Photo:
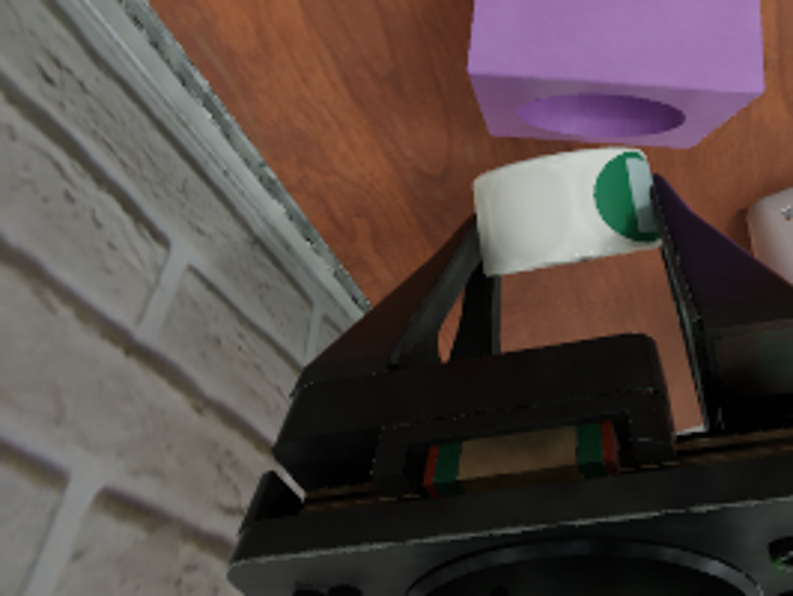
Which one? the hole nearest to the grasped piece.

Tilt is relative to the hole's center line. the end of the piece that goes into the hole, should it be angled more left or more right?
right

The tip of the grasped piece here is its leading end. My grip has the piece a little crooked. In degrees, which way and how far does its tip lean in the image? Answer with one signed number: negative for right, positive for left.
13.0°

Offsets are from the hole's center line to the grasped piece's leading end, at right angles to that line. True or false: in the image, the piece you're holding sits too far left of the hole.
True

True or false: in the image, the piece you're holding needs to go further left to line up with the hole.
False
